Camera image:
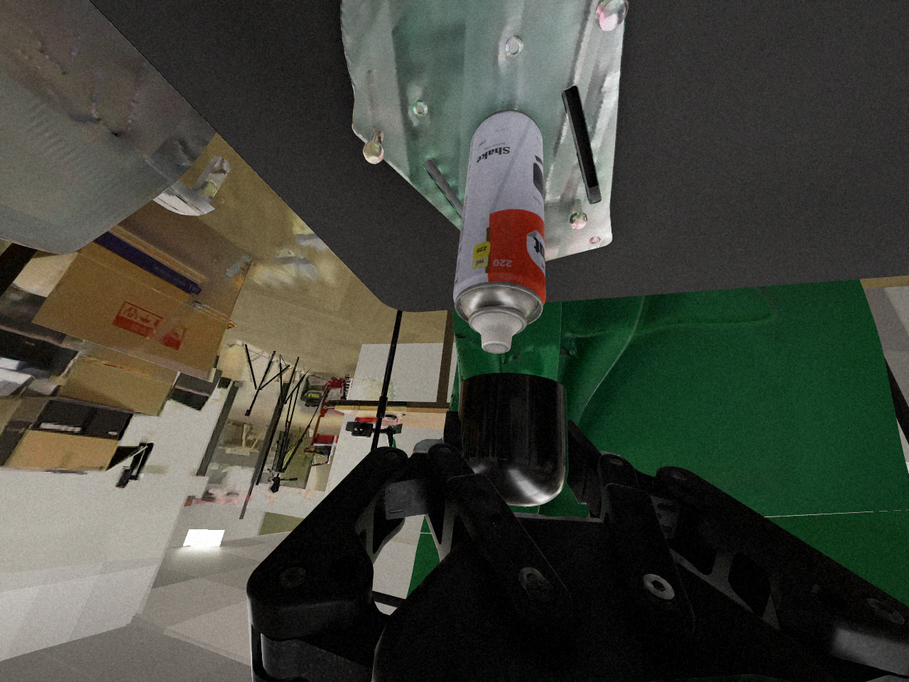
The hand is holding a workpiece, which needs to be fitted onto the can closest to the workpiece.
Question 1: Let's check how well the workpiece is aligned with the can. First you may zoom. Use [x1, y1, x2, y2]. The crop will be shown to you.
[400, 320, 610, 530]
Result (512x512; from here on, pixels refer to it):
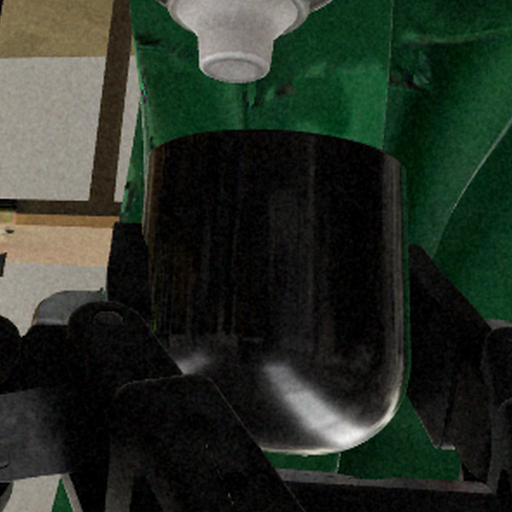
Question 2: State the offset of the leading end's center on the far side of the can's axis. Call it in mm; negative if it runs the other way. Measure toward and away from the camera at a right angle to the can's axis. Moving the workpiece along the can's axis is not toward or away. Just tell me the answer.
2
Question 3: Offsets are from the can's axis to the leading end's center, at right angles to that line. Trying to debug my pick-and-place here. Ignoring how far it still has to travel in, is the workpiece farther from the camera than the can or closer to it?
Farther
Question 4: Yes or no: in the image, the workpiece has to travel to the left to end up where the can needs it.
Yes
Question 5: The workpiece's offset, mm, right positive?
9 mm
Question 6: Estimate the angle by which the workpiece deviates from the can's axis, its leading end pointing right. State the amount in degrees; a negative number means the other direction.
0.1
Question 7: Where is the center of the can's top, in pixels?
(234, 70)
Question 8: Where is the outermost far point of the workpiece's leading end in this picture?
(268, 201)
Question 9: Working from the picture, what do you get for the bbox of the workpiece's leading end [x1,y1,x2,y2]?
[147, 128, 406, 201]
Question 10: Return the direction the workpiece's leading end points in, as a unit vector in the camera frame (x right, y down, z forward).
[0.10, -0.91, 0.41]
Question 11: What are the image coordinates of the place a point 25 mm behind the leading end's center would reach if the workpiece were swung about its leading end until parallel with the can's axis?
(269, 292)
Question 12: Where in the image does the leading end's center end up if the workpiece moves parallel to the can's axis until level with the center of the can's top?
(275, 76)
